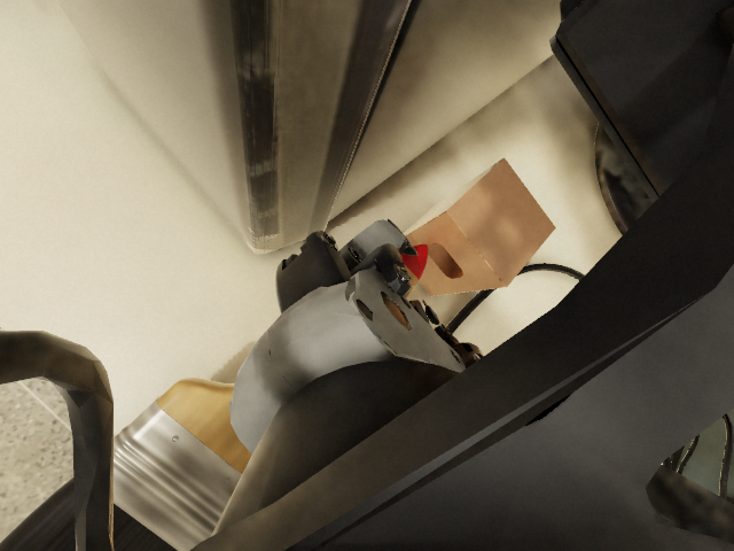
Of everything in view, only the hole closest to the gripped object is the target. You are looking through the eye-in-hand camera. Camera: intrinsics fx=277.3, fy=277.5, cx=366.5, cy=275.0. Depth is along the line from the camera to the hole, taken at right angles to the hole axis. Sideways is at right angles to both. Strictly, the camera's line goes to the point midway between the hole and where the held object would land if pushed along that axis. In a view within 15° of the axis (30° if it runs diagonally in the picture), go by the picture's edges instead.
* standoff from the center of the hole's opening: 1 mm
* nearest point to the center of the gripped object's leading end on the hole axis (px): (443, 262)
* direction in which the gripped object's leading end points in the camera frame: [0.64, -0.69, 0.33]
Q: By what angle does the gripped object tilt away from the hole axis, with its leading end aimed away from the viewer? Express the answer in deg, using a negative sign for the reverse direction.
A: 0
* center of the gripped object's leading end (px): (426, 245)
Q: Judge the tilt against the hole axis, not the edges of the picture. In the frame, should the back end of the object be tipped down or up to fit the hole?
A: up
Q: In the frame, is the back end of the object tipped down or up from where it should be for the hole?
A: down
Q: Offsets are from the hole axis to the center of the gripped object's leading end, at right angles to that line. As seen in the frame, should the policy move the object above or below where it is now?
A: Below
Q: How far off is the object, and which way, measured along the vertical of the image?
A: 16 mm toward the top
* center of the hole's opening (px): (443, 261)
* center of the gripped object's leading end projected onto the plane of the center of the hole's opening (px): (426, 244)
